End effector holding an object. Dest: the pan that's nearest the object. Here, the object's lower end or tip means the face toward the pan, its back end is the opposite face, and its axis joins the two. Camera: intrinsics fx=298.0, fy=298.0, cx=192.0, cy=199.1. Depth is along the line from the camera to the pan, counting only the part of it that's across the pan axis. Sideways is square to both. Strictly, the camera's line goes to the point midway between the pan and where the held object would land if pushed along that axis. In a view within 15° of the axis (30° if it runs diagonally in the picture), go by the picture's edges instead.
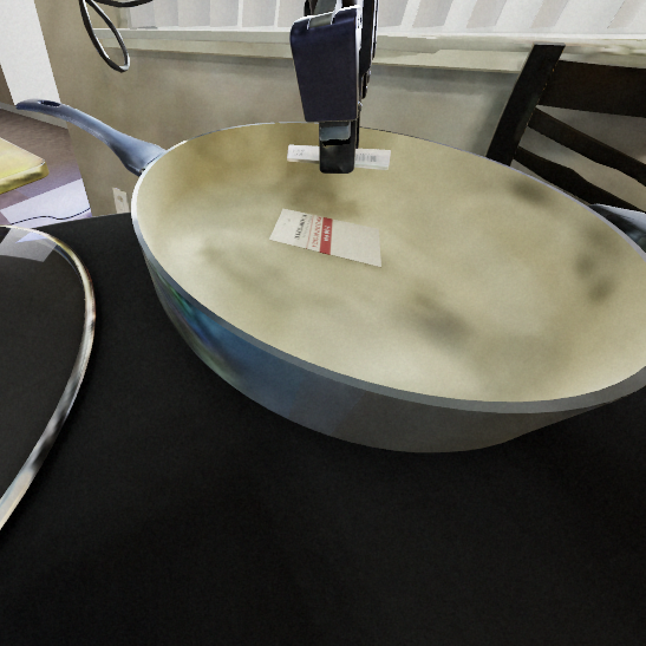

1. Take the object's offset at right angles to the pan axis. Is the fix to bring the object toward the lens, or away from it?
Toward the lens, 28.3 mm.
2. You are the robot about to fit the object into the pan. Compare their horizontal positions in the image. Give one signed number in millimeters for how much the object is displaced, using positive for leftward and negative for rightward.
+5.0 mm
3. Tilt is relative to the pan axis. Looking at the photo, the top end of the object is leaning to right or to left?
left
